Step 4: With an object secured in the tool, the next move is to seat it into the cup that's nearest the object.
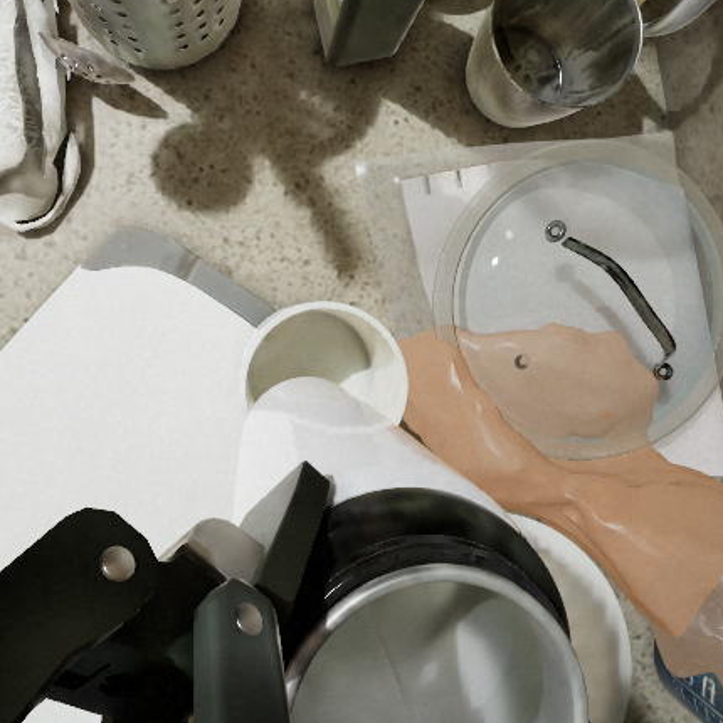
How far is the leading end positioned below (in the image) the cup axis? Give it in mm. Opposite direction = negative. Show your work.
Leading end at [306, 441], cup at [324, 387]
Gap along the axis ≈ 3.6 mm
Pushed straight in, it lands at [306, 439]
Its miss has a component of 52.5 px toward the bottom of the picture
Scale that way ≈ 1.84 px/mm
Offset = 52.5 / 1.84 = 28.5 mm
=> 28.5

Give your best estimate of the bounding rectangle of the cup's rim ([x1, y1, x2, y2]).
[245, 309, 401, 464]

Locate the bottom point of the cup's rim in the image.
[324, 466]

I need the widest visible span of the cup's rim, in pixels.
158 px

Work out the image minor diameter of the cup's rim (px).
154 px

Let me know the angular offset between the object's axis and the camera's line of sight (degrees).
14°
